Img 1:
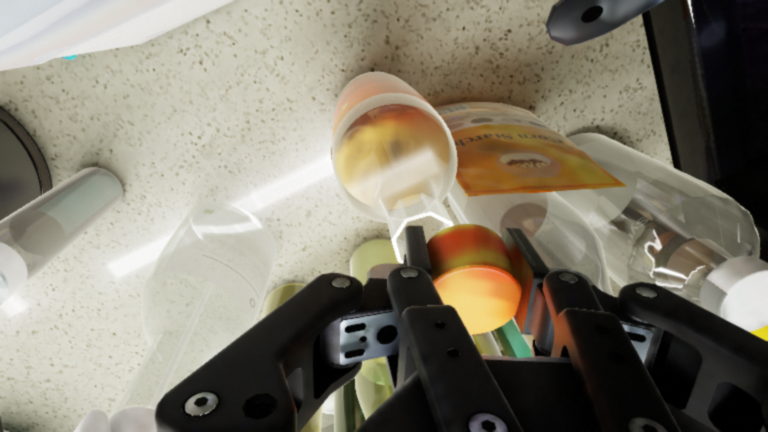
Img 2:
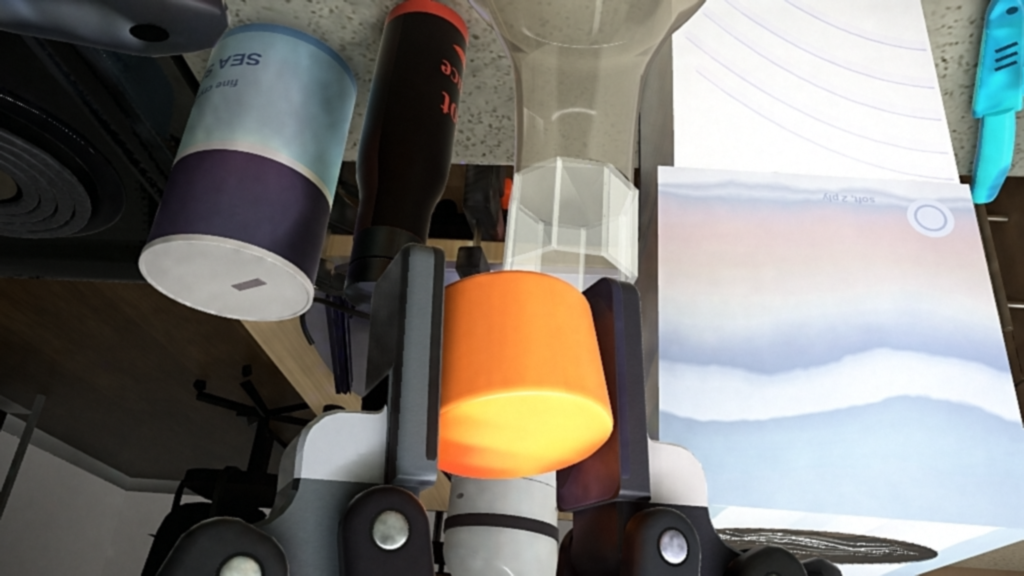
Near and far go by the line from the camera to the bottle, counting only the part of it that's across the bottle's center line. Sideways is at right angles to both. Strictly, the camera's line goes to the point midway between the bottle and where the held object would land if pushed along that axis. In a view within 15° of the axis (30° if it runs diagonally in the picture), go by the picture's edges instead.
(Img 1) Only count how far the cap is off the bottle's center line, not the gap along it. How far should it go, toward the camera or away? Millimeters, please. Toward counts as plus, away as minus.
+5.4 mm
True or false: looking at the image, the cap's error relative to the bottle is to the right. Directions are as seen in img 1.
True
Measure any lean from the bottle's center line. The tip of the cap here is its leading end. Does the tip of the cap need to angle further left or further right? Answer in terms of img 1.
Further left
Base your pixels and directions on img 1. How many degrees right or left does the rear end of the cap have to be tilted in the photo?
10° right.
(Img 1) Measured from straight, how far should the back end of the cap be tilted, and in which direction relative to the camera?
8°, toward the camera
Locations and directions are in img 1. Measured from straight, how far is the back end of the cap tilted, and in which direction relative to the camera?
8°, away from the camera
